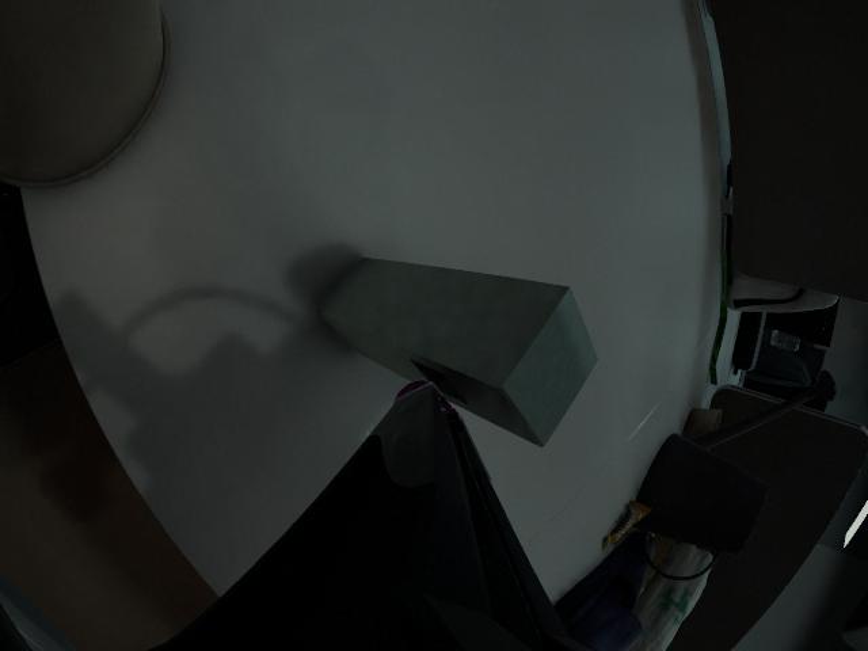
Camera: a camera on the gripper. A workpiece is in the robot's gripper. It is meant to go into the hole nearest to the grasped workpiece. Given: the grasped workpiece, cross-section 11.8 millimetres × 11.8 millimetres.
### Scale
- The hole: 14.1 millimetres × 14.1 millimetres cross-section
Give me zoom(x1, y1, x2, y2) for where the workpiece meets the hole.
zoom(390, 300, 550, 460)
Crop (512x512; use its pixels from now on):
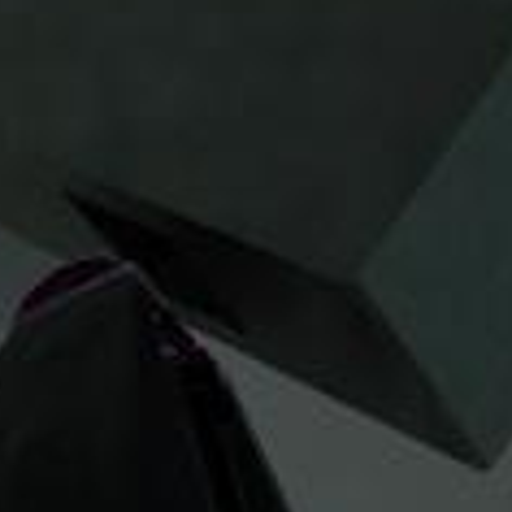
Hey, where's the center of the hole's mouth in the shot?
(155, 262)
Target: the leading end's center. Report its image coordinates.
(168, 310)
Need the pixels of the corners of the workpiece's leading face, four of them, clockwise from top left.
(96, 231), (160, 301), (239, 386), (177, 321)
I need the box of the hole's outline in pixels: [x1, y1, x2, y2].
[56, 186, 255, 339]
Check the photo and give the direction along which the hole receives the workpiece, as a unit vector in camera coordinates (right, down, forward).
[0.61, -0.73, 0.30]
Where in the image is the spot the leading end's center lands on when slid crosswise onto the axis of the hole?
(136, 286)
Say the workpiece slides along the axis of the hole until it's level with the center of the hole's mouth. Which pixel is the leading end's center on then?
(186, 286)
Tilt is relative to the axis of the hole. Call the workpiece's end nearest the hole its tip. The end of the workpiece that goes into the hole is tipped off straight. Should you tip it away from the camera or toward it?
away
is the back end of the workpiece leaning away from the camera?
yes
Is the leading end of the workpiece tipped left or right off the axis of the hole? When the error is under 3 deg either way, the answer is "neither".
Right
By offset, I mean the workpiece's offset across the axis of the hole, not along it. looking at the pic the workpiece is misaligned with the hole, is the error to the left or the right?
to the right
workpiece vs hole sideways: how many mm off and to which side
3.1 mm, right
